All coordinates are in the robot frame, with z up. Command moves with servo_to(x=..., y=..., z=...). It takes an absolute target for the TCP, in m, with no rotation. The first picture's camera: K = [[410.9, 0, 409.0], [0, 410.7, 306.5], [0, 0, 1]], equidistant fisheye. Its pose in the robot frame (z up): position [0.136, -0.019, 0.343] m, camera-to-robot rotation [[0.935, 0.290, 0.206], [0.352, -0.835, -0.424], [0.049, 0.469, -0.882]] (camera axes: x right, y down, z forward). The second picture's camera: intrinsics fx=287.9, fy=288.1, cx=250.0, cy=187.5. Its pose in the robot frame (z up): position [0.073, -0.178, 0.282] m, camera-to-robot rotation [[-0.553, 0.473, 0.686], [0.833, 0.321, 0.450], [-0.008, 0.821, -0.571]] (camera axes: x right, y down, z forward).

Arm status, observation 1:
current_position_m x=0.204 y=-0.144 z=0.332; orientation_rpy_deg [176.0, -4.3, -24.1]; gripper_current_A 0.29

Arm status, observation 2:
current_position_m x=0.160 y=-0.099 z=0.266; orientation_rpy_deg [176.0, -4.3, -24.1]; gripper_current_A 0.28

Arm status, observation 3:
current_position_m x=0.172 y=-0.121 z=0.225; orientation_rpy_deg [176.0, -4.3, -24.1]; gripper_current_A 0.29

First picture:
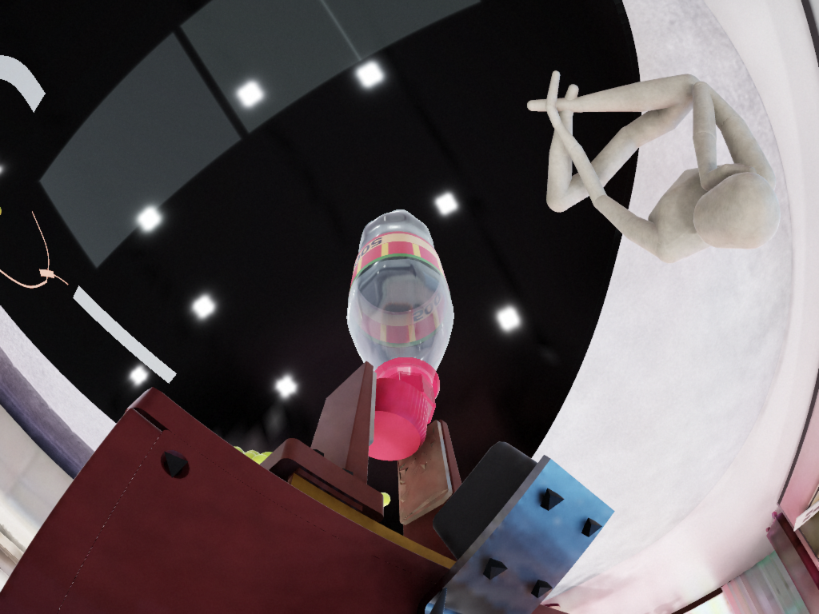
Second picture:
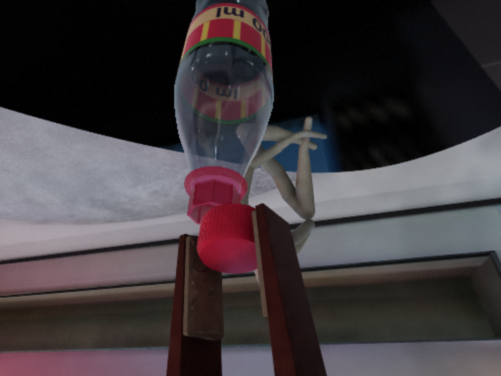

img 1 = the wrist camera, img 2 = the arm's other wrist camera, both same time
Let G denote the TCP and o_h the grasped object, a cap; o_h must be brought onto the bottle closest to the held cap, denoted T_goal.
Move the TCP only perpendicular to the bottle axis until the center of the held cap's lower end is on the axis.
servo_to(x=0.182, y=-0.127, z=0.225)
